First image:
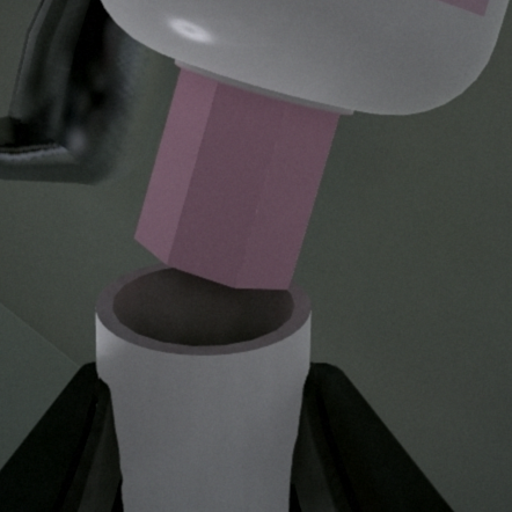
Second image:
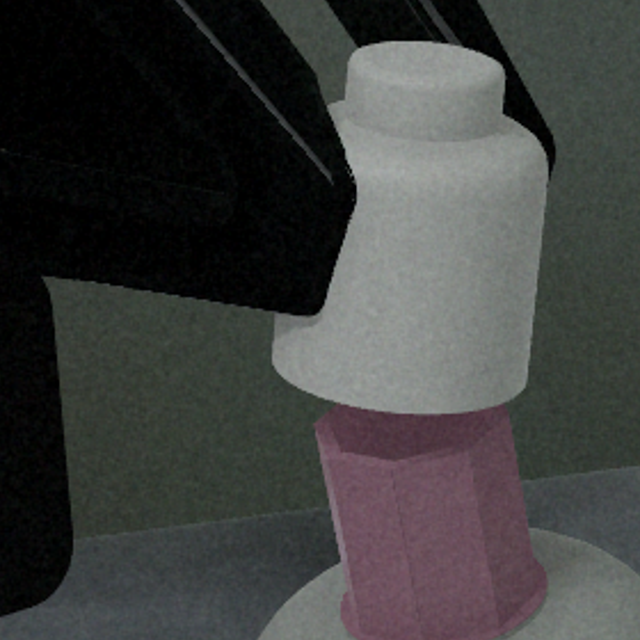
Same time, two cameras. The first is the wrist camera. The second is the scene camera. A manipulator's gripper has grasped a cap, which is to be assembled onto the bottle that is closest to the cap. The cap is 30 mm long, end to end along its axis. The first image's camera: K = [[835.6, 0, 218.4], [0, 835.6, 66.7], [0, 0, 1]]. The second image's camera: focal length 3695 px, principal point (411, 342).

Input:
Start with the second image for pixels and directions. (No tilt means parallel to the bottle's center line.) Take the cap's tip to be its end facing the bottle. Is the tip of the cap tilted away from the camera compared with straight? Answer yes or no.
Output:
no
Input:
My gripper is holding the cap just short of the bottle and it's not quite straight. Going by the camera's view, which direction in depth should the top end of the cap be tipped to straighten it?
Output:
Toward the camera
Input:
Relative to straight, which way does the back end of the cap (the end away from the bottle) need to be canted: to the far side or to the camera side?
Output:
Camera side
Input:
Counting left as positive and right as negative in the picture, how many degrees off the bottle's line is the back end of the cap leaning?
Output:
-15°
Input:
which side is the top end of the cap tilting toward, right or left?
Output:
right
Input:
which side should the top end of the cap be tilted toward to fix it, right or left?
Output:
left
